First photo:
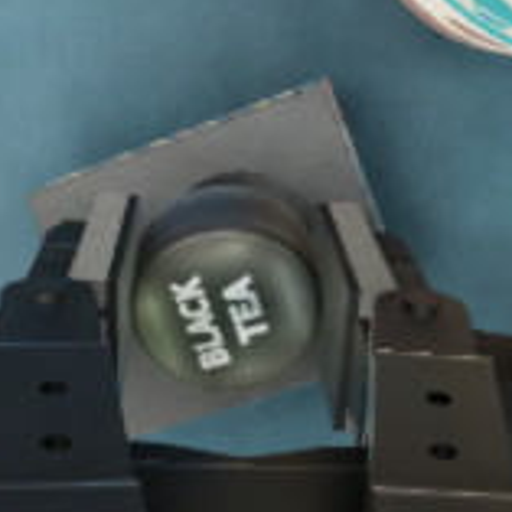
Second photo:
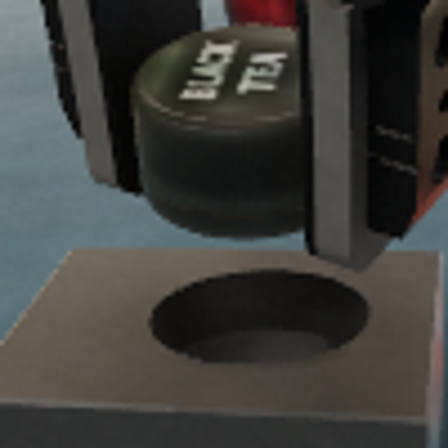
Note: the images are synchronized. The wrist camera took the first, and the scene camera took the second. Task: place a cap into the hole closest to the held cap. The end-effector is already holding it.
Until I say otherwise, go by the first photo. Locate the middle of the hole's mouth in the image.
(242, 255)

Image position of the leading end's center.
(225, 269)

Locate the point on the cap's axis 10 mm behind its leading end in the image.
(226, 296)

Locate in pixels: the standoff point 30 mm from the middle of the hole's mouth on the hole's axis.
(222, 295)

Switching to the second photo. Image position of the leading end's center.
(250, 176)

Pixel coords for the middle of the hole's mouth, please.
(259, 314)

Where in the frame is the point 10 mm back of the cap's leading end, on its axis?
(244, 112)

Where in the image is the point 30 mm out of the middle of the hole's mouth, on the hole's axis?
(242, 106)

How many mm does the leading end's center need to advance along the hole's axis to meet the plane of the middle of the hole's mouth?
20 mm

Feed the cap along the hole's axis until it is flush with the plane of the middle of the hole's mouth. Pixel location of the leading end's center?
(260, 308)

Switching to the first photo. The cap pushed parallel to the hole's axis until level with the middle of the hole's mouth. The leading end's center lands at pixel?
(238, 246)

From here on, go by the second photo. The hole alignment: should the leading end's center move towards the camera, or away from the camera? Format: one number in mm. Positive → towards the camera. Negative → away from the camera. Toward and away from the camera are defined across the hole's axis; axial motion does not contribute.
2

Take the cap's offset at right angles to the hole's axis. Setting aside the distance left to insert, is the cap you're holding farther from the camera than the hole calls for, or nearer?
Farther

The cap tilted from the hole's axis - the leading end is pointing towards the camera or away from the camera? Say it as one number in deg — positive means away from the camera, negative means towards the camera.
14
